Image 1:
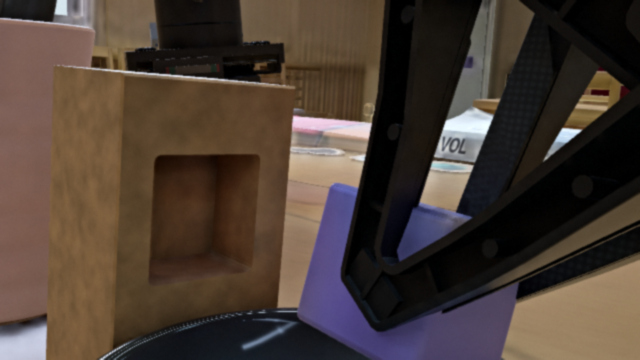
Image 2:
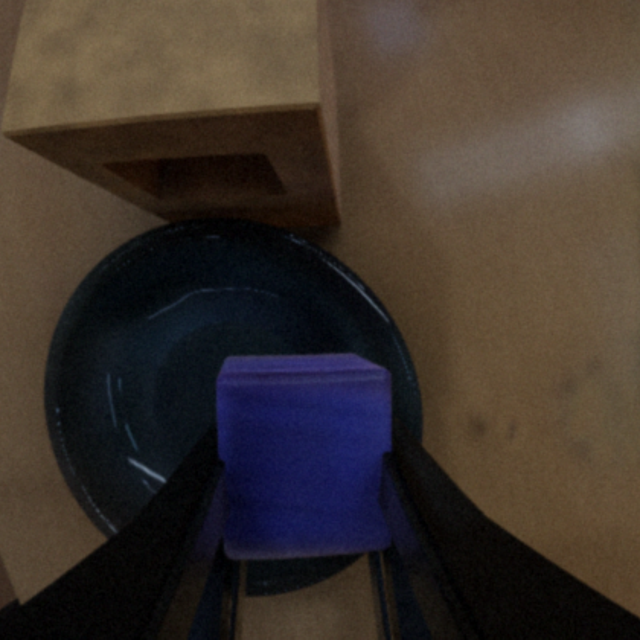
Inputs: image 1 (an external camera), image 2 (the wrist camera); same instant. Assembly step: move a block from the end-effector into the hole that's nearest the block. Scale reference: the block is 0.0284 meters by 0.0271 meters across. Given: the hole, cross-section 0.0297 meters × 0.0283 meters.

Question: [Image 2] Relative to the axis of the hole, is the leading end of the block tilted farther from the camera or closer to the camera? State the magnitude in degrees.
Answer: closer, 1°
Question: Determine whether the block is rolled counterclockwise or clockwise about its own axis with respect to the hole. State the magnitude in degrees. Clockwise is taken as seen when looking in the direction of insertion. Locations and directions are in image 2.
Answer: clockwise, 12°
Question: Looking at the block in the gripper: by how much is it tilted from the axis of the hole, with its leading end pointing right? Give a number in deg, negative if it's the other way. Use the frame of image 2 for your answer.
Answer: 0
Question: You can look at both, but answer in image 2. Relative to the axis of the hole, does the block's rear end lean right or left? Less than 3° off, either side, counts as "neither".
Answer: neither
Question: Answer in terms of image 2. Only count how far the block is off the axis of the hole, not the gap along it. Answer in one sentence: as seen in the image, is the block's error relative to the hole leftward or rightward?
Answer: Its error is rightward.
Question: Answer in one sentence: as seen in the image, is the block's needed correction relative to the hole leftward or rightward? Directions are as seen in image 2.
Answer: Its needed correction is leftward.
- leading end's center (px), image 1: (356, 255)
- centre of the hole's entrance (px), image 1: (207, 217)
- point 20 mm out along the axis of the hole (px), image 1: (257, 237)
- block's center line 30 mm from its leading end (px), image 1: (472, 301)
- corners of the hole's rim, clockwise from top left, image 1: (154, 154), (260, 154), (251, 271), (147, 287)
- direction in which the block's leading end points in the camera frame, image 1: [-0.65, -0.19, 0.73]
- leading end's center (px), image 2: (297, 362)
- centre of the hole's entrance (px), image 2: (202, 180)
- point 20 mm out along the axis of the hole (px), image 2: (202, 289)
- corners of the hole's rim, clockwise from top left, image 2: (98, 163), (264, 152), (289, 194), (160, 200)
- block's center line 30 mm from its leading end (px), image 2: (301, 518)
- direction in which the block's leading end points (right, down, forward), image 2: [-0.02, -0.98, 0.19]
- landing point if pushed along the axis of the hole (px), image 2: (293, 179)
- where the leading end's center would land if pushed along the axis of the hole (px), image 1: (263, 221)
